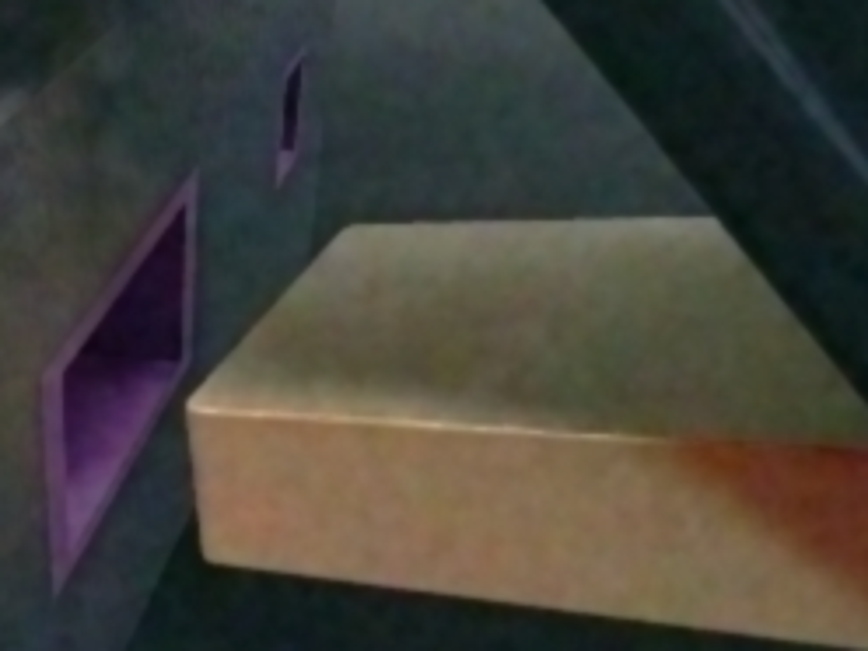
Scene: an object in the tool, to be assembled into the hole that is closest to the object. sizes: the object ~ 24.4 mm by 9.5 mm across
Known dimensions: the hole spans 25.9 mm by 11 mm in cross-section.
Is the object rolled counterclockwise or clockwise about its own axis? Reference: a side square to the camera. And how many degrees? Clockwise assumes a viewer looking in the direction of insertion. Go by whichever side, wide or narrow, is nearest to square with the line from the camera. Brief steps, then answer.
Across its leading end, its midline runs from [269, 306] to [279, 457]
Square to the camera, that would run from [284, 299] to [265, 466]
So it's rolled about 27° counterclockwise
Answer: counterclockwise, 27 degrees

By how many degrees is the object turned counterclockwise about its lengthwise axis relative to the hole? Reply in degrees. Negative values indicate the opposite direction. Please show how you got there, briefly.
Across its leading end, its midline runs from [269, 306] to [279, 457]
Matched to the hole, that would run from [270, 305] to [278, 458]
So it's rolled about 2° counterclockwise
Answer: 2

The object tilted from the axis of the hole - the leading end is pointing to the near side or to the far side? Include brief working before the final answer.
If it were straight, the object would be seen about 82° from end-on
It's seen about 68° from end-on
Its tail end leans 82 - 68 = 14° to the near side, so its leading end points to the far side
Answer: far side

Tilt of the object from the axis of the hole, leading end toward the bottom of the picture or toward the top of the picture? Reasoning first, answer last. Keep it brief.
Leading end at [274, 385]
20 mm back along its center line: [640, 403]
If it were straight, that would be at [636, 418]
The difference has a component of 14.7 px toward the top of the picture
At about 20.25 px/mm, that's 14.7 / 20.25 = 0.7 mm
Its tail end leans asin(0.7 / 20) = 2° that way, so its leading end points toward the bottom of the picture
Answer: down

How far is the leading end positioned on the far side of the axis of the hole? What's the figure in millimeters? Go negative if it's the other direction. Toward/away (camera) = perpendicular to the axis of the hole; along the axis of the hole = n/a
0.2
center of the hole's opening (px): [131, 367]
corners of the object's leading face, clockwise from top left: [345, 223], [348, 368], [196, 563], [177, 407]
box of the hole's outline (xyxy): [61, 200, 186, 554]
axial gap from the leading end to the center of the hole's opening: 9.0 mm
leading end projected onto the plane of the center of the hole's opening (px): [131, 372]
